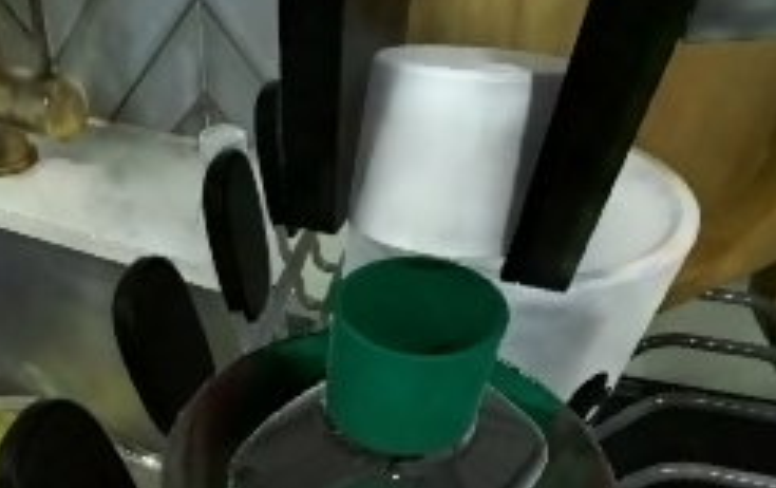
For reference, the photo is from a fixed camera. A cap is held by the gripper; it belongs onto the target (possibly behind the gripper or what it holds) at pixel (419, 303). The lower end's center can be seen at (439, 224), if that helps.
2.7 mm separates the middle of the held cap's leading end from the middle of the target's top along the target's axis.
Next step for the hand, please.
Swing the cap's back end 13° toward the viewer, pivoting on its lower end. Move the cap 13 mm toward the viewer. Then guide it straight on.
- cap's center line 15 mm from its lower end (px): (472, 89)
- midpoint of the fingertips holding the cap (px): (447, 204)
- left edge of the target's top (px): (333, 291)
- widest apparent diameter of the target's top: 177 px
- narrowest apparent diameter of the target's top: 104 px
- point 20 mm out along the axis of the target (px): (457, 128)
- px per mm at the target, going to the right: 8.7
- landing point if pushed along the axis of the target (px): (434, 244)
